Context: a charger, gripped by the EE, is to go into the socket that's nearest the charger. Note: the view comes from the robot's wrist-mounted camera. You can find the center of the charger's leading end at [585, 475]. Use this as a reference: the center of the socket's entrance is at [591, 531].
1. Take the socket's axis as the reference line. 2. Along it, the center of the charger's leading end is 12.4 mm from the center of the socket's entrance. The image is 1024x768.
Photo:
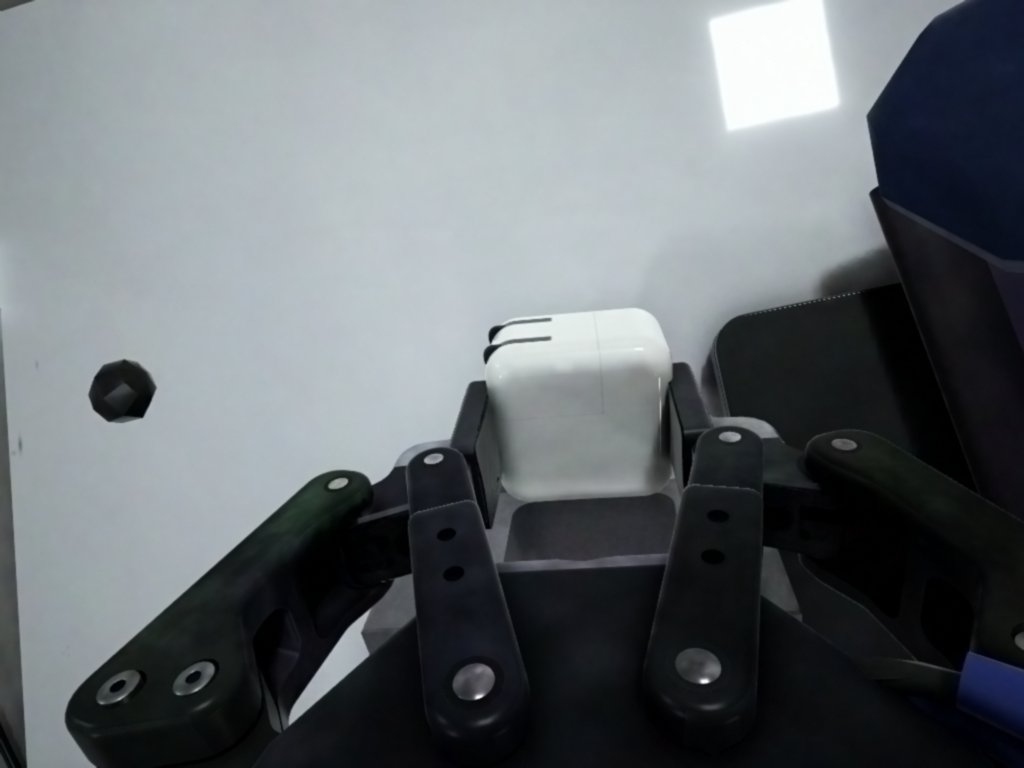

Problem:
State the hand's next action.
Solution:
Swing the charger's tail end 4° left, pivoting on its leading end. Twist it 3° clockwise, as seen from its tail end. Move the charger 1.1 mm left and 9.1 mm to the near side. Then slide it straight in.

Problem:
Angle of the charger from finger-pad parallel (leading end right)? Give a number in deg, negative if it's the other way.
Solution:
-1

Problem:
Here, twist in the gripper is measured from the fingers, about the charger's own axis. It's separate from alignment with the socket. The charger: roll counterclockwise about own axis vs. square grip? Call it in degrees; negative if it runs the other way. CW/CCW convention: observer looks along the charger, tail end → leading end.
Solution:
1

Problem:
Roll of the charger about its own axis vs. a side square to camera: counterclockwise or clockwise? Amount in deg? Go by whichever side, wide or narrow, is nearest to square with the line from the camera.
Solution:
0°

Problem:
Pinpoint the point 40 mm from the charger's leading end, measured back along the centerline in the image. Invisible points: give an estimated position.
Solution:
[575, 345]

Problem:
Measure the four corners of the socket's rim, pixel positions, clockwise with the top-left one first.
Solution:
[514, 503], [672, 491], [685, 565], [500, 576]

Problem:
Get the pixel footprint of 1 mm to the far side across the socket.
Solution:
2.4

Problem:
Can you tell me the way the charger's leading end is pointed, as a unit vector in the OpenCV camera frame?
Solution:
[0.12, 0.89, 0.45]

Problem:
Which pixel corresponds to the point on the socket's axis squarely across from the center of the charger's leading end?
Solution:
[584, 495]

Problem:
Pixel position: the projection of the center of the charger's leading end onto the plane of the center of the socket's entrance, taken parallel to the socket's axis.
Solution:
[591, 510]

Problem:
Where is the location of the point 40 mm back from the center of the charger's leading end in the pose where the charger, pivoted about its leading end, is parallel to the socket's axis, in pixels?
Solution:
[563, 346]
